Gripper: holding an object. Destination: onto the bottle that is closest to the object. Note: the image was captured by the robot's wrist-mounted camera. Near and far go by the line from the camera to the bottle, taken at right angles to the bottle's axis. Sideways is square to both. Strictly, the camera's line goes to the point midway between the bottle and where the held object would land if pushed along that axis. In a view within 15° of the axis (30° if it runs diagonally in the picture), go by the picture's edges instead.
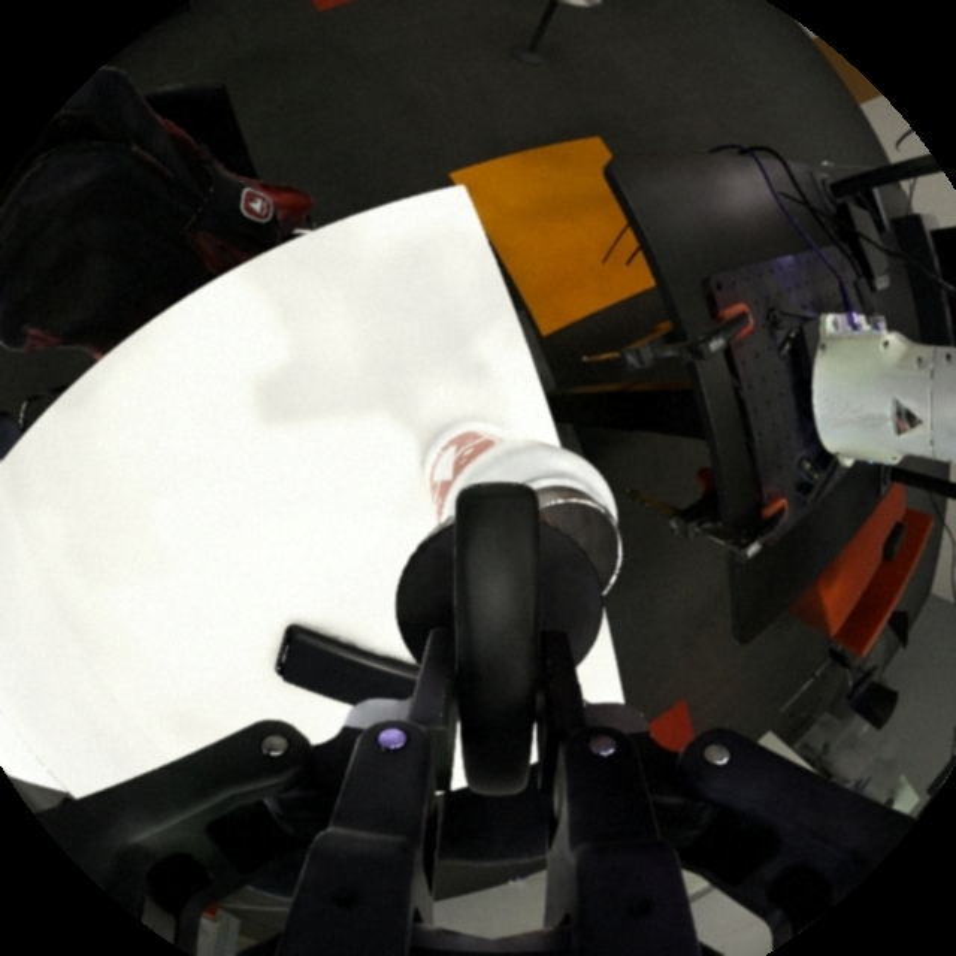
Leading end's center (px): (499, 590)
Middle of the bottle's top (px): (563, 565)
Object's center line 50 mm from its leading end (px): (497, 666)
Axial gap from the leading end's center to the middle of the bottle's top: 10.1 mm
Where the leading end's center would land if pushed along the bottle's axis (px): (493, 578)
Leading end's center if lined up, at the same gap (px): (573, 575)
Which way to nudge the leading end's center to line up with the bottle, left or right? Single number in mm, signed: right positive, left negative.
26.2
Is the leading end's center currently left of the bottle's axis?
Yes
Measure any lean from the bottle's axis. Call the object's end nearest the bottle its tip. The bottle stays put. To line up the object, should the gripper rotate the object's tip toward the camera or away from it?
Rotate the tip 12° toward the camera.
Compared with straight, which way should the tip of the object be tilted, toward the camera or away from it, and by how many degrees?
Toward the camera, 12°
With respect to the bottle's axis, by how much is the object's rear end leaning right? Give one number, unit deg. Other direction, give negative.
-9
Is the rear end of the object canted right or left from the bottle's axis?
Left
